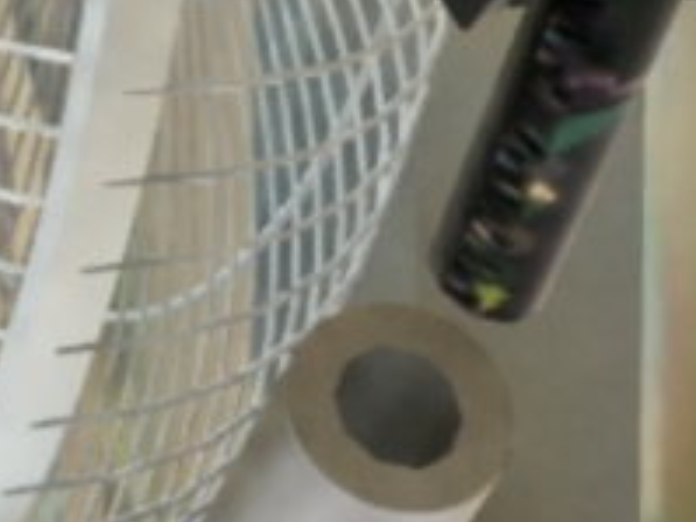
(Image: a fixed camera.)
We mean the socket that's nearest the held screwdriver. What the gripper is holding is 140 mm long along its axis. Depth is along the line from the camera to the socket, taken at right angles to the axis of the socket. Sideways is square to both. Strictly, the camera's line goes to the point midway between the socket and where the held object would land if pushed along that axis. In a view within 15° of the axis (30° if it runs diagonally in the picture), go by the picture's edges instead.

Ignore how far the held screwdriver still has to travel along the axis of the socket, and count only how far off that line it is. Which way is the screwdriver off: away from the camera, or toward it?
away
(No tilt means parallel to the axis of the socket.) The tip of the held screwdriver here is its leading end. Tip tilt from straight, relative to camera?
4° toward the camera.
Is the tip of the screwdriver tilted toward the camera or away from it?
toward
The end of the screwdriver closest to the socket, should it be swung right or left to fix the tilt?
It should be swung left.
